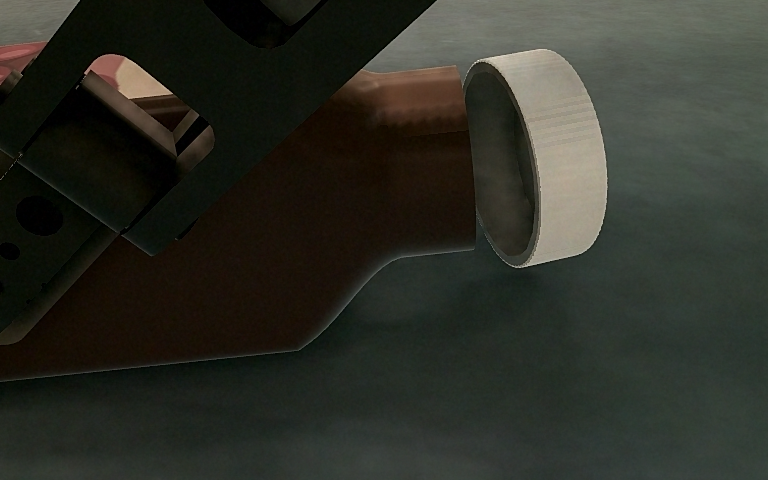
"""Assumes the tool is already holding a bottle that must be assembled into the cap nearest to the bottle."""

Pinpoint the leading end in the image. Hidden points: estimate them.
(463, 158)
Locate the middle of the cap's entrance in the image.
(495, 165)
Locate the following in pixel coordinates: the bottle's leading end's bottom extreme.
(472, 249)
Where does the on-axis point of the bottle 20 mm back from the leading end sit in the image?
(357, 169)
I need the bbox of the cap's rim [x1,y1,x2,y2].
[462, 71, 535, 257]
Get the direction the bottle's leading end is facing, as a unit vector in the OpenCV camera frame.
[0.99, -0.11, -0.02]
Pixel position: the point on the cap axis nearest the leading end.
(463, 171)
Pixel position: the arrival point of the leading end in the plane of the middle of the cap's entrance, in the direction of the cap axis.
(496, 152)
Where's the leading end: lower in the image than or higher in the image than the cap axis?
higher
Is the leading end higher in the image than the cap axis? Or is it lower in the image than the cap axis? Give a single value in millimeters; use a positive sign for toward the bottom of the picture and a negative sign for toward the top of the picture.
-2
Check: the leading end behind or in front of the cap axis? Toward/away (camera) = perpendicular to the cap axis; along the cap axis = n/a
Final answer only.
in front
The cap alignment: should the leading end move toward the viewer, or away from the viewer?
away
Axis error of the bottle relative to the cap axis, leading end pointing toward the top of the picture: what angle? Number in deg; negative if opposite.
-5.0
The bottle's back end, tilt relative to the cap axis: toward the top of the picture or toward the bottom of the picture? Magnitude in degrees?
5.0 deg up
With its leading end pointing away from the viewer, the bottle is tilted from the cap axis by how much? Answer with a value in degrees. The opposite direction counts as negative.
-12.8
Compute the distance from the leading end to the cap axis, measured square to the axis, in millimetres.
3
